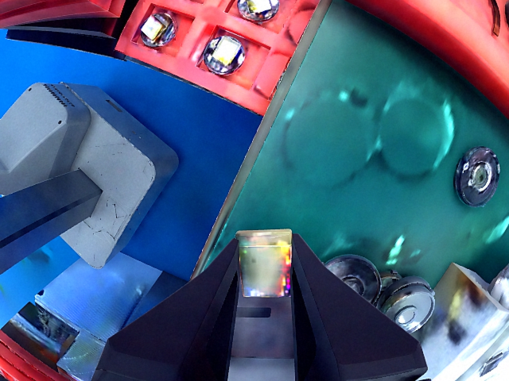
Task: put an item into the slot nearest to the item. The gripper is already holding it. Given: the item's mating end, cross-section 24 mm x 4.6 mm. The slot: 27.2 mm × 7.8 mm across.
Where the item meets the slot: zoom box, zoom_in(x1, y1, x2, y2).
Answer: zoom_in(170, 170, 360, 360)
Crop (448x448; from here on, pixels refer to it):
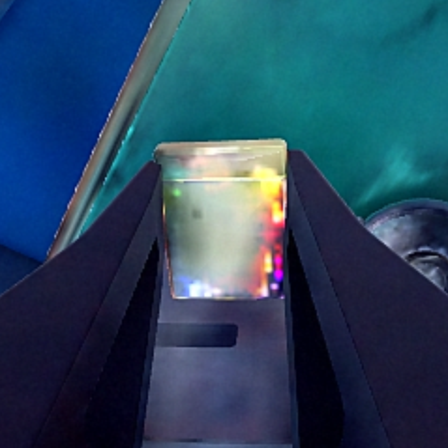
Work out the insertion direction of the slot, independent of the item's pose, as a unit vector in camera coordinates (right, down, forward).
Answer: [0.09, 0.96, 0.26]
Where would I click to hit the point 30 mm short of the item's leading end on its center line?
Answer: (220, 161)
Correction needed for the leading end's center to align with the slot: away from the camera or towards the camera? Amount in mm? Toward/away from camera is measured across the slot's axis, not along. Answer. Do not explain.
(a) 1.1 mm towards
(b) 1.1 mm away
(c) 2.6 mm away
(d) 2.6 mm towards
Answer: c
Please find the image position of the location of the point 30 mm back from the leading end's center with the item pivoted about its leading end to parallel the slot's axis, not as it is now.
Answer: (219, 165)
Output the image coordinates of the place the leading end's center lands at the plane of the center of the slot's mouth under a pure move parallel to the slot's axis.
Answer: (234, 335)
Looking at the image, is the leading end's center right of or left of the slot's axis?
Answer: right
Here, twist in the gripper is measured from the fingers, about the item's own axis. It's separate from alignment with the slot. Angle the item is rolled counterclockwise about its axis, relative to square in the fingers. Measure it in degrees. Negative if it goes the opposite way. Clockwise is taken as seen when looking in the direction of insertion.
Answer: -4
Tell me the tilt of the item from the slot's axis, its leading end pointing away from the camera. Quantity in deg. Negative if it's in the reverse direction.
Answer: -3
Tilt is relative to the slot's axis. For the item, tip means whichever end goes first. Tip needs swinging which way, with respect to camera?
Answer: Away from the camera.
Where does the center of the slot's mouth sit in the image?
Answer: (174, 334)
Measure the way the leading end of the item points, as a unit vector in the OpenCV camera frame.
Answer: [0.08, 0.98, 0.21]
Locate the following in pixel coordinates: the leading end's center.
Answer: (231, 294)
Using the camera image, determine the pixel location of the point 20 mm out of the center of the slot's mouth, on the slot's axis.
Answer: (162, 261)
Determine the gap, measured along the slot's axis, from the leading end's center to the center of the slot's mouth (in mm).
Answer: 11.6 mm
